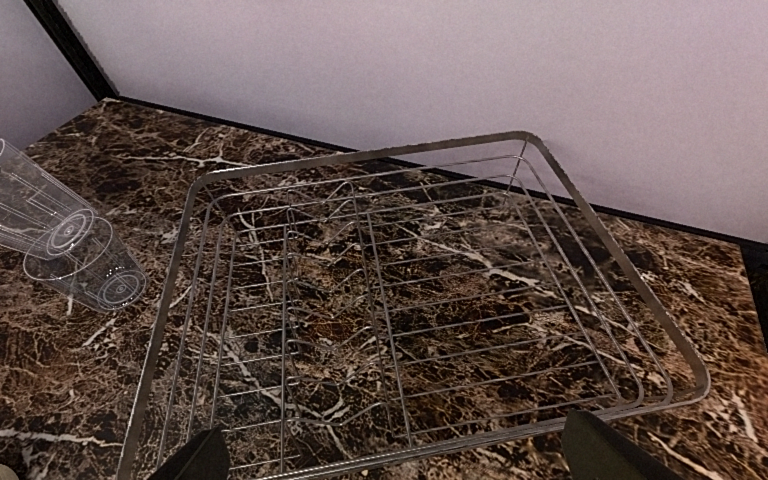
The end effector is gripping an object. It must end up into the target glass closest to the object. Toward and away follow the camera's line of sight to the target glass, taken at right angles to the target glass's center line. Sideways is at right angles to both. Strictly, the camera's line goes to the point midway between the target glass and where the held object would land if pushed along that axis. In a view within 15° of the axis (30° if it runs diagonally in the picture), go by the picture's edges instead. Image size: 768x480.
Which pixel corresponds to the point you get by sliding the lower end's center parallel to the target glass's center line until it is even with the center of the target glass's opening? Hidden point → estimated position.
[80, 239]

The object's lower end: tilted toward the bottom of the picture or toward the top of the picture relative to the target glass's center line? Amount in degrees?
14° up

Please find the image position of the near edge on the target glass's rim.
[89, 263]

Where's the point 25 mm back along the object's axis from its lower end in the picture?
[44, 218]

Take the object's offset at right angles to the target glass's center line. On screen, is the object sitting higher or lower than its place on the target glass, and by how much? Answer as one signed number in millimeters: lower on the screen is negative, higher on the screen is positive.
+11.0 mm

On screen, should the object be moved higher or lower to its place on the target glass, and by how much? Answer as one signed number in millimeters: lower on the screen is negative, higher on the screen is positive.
-11.0 mm

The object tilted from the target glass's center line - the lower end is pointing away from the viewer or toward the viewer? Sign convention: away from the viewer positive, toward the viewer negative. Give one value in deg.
-10

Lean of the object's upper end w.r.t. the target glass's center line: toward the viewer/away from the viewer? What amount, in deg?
10° away

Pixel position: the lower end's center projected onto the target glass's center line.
[59, 238]

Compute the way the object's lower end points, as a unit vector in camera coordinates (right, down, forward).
[0.31, 0.50, 0.81]

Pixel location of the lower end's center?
[70, 231]

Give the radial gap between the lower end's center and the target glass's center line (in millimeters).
11.0
